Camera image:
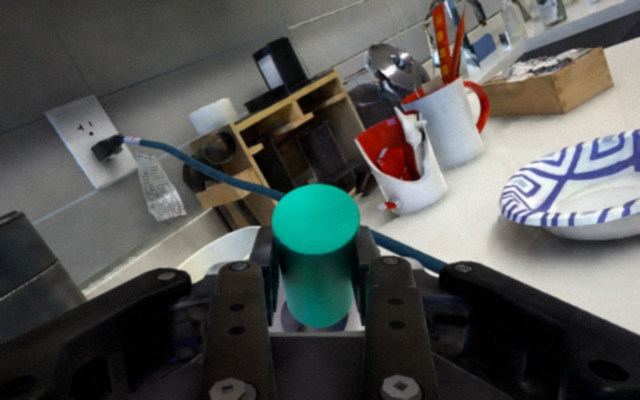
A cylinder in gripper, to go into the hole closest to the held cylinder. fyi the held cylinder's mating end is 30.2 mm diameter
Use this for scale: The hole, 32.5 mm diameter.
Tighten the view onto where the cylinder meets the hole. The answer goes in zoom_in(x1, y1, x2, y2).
zoom_in(150, 130, 390, 370)
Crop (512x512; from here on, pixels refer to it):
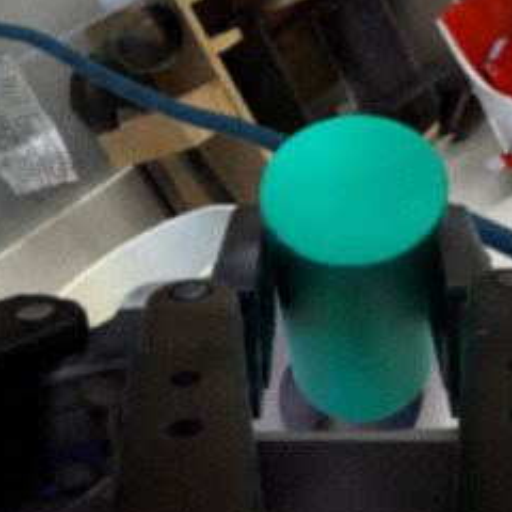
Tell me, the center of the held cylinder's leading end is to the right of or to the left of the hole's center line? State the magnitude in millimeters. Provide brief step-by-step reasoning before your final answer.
Leading end at [362, 354], hole at [350, 391]
Gap along the axis ≈ 14.2 mm
Pushed straight in, it lands at [371, 380]
Its miss has a component of 23.2 px to the right
Scale that way ≈ 4.51 px/mm
Offset = 23.2 / 4.51 = 5.1 mm
Answer: Right, 5.1 mm
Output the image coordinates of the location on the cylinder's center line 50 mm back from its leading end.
[352, 222]
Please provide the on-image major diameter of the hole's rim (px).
148 px
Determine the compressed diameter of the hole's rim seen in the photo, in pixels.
137 px
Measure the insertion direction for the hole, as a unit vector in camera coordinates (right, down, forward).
[0.14, 0.59, 0.79]
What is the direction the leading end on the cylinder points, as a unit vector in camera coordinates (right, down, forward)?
[0.03, 0.62, 0.78]
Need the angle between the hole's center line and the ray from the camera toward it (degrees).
24°
